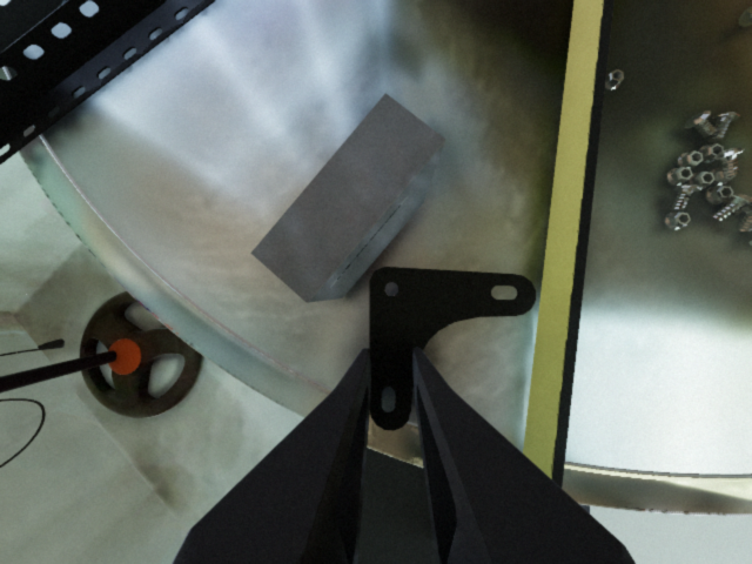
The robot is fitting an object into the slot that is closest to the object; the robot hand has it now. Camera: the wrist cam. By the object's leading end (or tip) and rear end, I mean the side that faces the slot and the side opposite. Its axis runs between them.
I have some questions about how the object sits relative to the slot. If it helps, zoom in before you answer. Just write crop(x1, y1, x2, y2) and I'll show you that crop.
crop(270, 120, 530, 380)
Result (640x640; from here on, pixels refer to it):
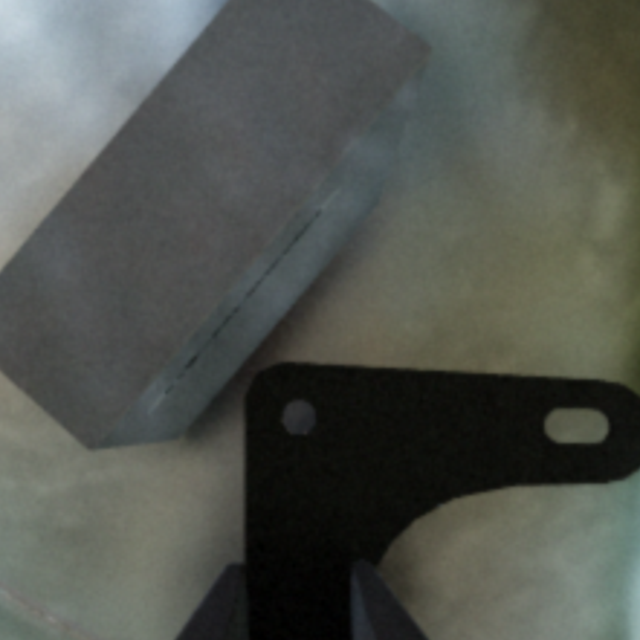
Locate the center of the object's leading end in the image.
(257, 373)
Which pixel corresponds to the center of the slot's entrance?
(243, 301)
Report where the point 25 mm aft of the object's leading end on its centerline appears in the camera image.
(349, 470)
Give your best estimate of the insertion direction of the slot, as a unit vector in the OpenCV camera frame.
[-0.76, -0.65, 0.08]
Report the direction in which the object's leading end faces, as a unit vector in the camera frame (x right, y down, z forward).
[-0.68, -0.73, 0.05]
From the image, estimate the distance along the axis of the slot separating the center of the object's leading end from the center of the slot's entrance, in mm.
10.9
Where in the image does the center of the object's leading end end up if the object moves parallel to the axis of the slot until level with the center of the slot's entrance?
(213, 335)
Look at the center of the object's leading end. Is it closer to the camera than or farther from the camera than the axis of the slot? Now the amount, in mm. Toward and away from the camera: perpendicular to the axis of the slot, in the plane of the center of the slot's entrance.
Unclear from this view: somewhere between 7.0 mm closer and 5.0 mm farther. A closer look or another angle would help.
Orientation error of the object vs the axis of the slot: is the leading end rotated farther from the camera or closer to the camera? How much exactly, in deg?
1.5 degrees closer
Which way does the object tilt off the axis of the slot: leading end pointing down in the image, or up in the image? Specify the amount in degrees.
6.4 degrees up
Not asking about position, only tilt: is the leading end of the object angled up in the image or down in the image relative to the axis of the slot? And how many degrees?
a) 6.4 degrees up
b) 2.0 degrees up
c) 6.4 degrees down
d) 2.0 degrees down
a
